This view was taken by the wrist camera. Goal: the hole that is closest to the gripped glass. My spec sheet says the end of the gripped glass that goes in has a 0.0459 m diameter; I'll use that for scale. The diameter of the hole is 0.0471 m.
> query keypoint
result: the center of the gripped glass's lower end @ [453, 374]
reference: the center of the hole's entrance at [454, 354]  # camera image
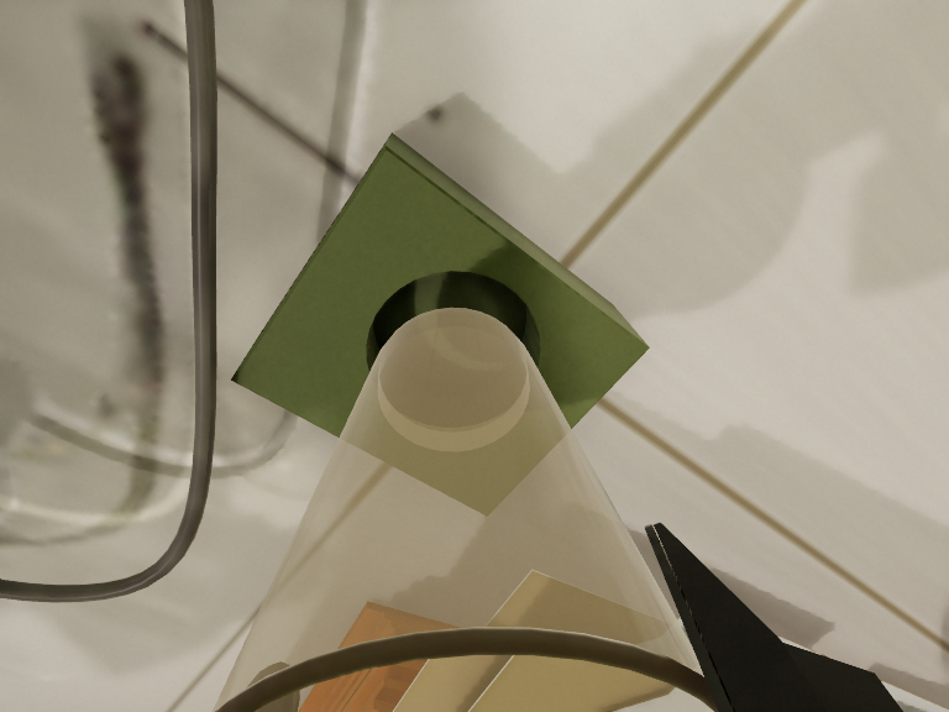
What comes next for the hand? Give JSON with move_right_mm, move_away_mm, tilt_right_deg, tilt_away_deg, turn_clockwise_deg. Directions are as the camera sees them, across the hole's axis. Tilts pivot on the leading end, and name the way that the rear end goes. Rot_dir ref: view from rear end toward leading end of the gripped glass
{"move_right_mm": 0.9, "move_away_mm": -2.7, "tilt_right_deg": 2, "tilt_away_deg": -4, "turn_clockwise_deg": 0}
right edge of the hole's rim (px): [540, 344]
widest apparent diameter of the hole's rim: 175 px
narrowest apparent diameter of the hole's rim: 155 px
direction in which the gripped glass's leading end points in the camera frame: [-0.05, -0.51, 0.86]
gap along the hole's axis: 6 mm
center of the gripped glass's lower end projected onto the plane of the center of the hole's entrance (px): [452, 364]
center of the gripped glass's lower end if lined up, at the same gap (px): [455, 364]
